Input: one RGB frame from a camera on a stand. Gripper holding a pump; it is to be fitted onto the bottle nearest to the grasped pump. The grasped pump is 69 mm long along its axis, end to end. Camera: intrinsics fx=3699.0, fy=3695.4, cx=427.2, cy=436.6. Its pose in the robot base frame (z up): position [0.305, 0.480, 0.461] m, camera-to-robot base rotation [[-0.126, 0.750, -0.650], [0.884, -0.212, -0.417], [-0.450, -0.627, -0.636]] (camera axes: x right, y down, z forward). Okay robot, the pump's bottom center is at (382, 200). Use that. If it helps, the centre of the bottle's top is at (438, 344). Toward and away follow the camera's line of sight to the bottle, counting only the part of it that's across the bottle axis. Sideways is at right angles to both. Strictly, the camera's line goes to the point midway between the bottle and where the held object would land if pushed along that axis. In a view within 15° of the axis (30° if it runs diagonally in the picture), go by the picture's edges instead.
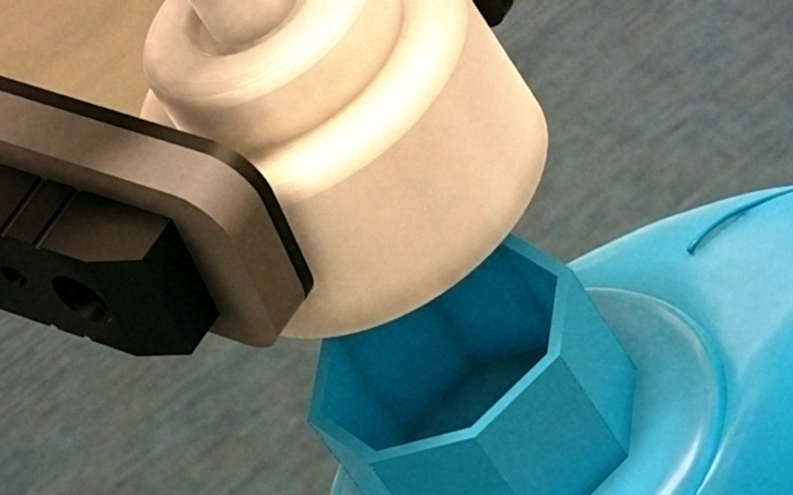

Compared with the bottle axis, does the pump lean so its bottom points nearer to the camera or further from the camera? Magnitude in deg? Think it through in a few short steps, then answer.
Bottom at (382, 200)
20 mm back along its center line: (285, 56)
If it were straight, that would be at (284, 58)
The difference has a component of 1.2 px further from the camera
At about 5.91 px/mm, that's 1.2 / 5.91 = 0.2 mm
Its top leans asin(0.2 / 20) = 1° that way, so its bottom points nearer to the camera
Answer: 1 degree nearer
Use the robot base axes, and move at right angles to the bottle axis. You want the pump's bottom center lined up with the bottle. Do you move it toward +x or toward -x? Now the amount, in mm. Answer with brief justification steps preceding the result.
Move to the right ≈ -3.6 mm, along [-0.52, 0.86, 0.00]
Move further from the camera ≈ -4.7 mm, along [-0.86, -0.52, 0.00]
x: -3.6 × -0.52 + -4.7 × -0.86 = 5.9 mm
Answer: 5.9 mm +x
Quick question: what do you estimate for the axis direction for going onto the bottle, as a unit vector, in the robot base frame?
[0.00, 0.00, -1.00]
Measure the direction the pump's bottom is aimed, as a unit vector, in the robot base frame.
[0.01, 0.00, -1.00]
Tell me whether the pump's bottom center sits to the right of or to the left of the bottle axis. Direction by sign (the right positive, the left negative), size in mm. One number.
+3.6
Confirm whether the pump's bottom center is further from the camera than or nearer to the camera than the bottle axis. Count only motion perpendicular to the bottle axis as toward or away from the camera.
further
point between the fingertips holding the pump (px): (334, 76)
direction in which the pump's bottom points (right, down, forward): [0.45, 0.64, 0.63]
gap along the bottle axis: 14.8 mm
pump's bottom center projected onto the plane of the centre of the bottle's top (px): (450, 299)
